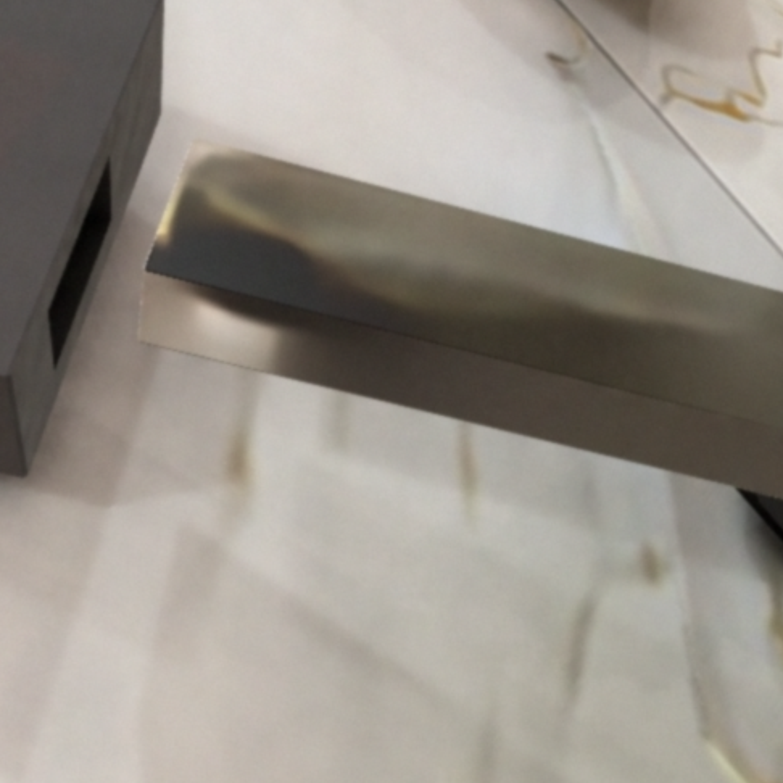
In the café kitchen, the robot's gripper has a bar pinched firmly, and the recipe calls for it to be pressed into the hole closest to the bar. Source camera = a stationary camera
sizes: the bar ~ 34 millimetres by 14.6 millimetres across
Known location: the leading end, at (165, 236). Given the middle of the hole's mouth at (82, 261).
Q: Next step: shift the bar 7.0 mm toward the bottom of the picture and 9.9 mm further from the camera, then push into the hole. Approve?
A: Not yet. Twist the bar 9° anticlockwise, as seen from its back end. Then make that move, and push it straight in.
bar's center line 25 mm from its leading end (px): (320, 275)
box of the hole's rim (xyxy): [47, 153, 111, 371]
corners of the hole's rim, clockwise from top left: (109, 153), (111, 219), (54, 371), (47, 311)
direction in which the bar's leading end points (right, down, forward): [-0.97, -0.23, -0.09]
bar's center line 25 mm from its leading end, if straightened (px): (320, 274)
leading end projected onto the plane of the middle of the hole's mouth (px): (77, 214)
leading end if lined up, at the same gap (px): (165, 281)
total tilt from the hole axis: 1°
